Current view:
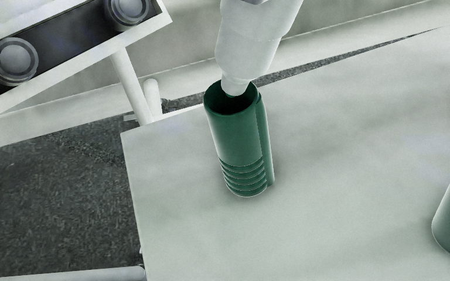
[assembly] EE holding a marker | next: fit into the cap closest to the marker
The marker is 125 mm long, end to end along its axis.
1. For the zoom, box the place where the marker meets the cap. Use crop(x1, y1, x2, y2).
crop(150, 0, 300, 150)
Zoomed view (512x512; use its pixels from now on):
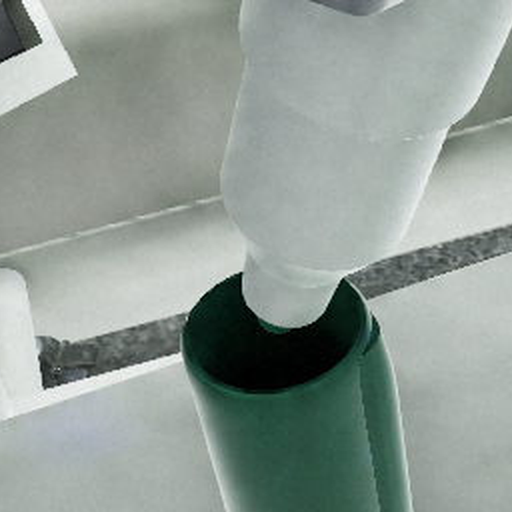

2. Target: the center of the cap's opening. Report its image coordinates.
(274, 327)

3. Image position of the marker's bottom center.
(274, 323)

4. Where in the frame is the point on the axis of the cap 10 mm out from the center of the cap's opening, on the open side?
(257, 235)

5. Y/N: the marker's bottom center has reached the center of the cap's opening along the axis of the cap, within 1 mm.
Yes

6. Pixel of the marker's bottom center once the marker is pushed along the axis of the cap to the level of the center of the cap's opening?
(275, 328)

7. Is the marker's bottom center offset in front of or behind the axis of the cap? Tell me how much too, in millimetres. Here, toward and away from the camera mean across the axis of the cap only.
0 mm

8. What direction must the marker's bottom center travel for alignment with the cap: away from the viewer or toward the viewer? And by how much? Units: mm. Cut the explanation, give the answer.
0 mm

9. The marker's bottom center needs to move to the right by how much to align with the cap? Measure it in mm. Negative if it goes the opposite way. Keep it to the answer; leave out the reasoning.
0

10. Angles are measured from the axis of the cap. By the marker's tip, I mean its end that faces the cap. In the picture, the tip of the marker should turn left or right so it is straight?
right

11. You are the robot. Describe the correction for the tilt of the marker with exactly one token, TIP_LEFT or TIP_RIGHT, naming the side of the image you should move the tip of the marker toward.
TIP_RIGHT

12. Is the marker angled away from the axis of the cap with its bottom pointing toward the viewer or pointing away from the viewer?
Away
